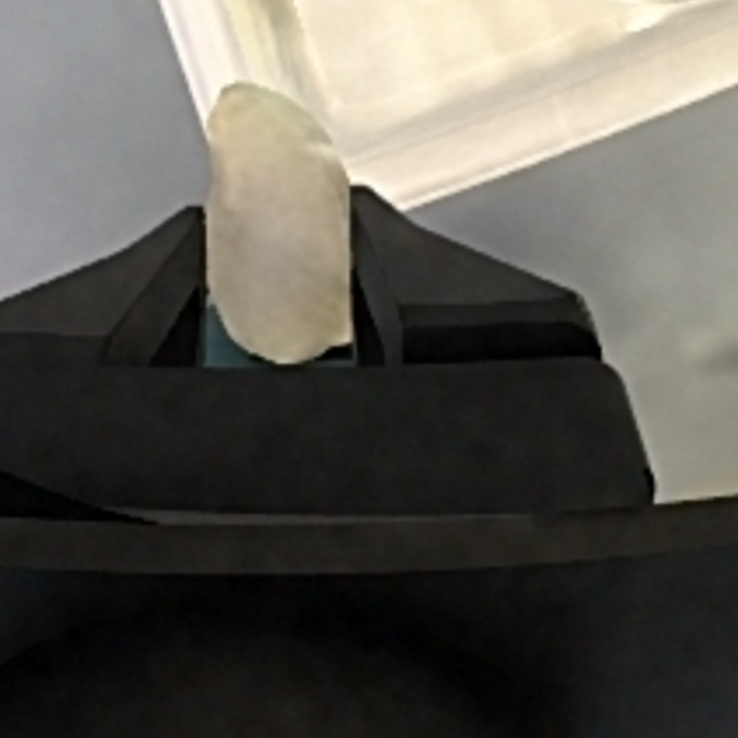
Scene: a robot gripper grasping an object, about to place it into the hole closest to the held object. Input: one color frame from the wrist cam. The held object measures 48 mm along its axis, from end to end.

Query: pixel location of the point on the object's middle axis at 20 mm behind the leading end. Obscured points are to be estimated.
(280, 250)
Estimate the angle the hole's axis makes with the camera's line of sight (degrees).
55 degrees
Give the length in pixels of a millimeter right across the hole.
6.1
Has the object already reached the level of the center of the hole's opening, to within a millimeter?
Yes
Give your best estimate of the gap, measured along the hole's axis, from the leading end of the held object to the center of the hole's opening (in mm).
1 mm
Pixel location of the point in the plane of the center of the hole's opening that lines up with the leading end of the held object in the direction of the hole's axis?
(298, 366)
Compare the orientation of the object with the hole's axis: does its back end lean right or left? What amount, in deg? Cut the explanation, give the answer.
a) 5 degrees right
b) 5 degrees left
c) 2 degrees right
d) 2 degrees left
c
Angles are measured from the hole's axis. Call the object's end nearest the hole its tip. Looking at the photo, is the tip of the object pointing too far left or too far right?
It's pointing too far left.
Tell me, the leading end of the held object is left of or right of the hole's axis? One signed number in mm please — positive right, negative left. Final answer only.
-5
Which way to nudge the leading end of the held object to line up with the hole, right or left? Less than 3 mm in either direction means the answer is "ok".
Right
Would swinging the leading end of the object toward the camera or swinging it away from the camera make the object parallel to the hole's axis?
Away
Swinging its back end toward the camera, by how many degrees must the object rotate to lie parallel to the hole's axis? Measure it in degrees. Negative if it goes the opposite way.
9
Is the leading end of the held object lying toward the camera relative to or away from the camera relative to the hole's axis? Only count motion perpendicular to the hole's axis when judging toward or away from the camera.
Toward
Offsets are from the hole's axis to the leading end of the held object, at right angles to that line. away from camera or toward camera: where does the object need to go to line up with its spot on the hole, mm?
away from camera, 2 mm
